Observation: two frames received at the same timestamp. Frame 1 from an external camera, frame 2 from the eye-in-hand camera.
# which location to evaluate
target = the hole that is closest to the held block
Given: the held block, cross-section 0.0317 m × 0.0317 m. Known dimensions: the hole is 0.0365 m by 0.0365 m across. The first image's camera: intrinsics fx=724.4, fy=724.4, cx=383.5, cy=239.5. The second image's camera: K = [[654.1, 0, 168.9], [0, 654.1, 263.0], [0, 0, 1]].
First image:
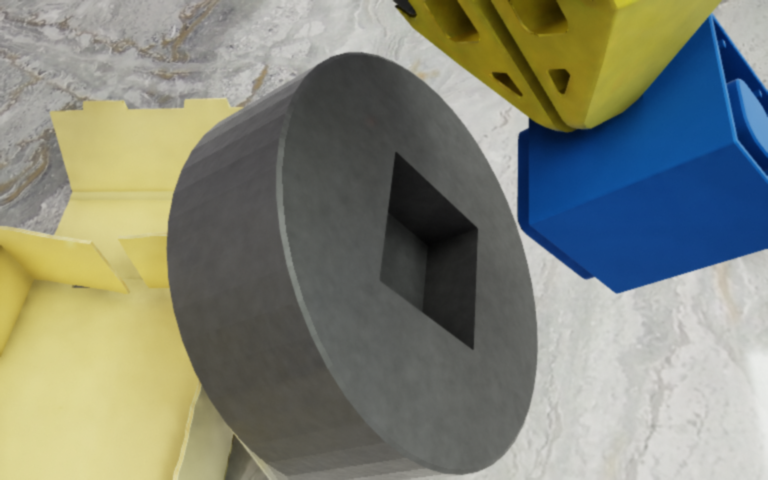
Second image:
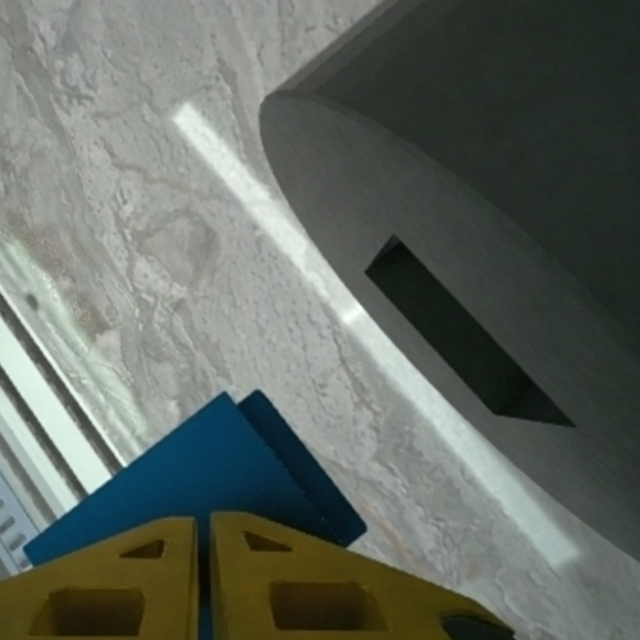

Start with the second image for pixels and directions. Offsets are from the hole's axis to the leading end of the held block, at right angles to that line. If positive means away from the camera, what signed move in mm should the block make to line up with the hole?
+1.5 mm

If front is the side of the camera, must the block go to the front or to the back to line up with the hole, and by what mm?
To the back, 1.5 mm.

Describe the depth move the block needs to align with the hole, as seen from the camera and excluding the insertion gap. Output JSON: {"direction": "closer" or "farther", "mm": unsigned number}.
{"direction": "farther", "mm": 1.5}

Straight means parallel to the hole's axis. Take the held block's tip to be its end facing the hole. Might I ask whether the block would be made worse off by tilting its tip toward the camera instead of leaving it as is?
No
